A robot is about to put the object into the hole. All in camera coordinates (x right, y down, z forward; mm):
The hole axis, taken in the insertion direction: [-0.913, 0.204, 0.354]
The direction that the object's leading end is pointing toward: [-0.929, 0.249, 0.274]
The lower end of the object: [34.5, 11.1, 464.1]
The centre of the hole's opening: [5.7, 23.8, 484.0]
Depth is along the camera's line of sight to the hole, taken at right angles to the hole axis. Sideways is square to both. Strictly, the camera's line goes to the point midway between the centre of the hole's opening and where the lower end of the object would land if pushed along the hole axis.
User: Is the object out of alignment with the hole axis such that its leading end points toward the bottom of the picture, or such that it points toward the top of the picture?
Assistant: down
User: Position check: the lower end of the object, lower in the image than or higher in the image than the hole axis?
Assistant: higher
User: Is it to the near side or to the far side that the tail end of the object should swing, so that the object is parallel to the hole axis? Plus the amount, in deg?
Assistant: near side, 4.7 degrees
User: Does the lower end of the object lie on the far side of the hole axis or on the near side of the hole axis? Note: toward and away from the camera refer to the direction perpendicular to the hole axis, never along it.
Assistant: near side
